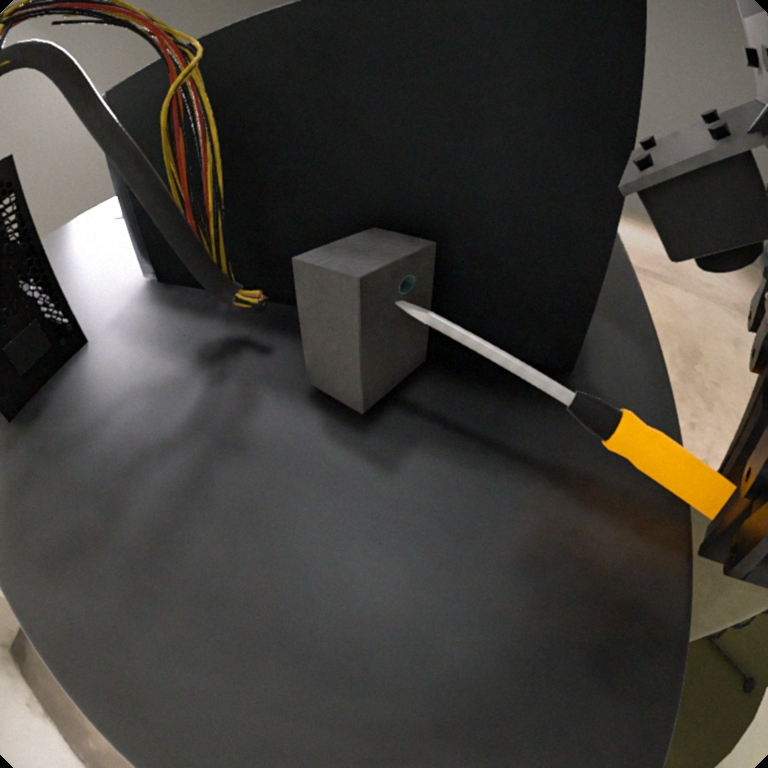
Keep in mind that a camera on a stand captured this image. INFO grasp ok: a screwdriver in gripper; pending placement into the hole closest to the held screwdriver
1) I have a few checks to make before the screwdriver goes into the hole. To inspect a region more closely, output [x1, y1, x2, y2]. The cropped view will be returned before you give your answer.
[350, 230, 470, 350]
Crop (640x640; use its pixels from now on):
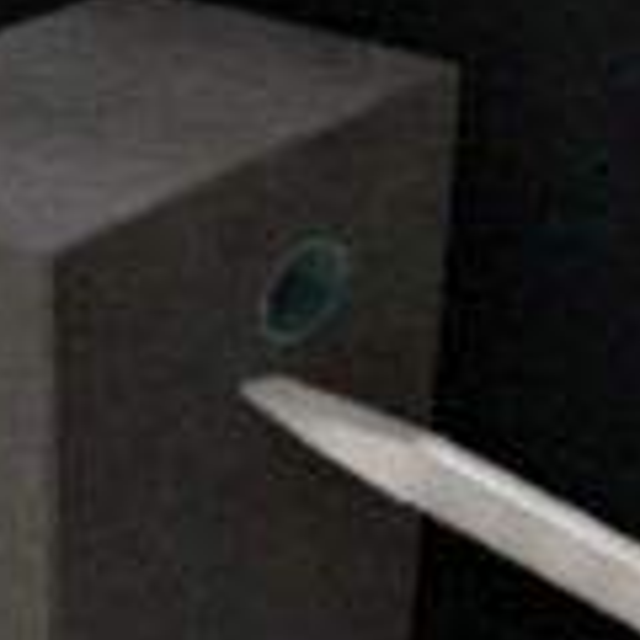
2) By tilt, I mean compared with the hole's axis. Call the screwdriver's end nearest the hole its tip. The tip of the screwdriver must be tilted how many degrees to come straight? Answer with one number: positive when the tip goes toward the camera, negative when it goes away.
-6.8°
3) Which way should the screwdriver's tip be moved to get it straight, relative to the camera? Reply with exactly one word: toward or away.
away
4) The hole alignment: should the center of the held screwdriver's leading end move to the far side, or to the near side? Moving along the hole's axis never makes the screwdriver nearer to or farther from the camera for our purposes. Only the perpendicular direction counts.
Far side
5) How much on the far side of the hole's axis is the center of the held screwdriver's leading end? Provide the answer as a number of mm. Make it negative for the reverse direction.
-2
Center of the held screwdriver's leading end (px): (261, 385)
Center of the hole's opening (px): (304, 290)
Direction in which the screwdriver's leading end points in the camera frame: [-0.80, -0.50, 0.32]
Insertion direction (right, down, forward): [-0.79, -0.40, 0.46]
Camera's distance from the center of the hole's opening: 14.4 cm
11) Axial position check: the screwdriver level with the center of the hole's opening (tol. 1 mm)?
Yes
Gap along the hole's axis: 1 mm
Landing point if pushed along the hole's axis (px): (254, 382)
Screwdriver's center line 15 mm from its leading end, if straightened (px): (439, 451)
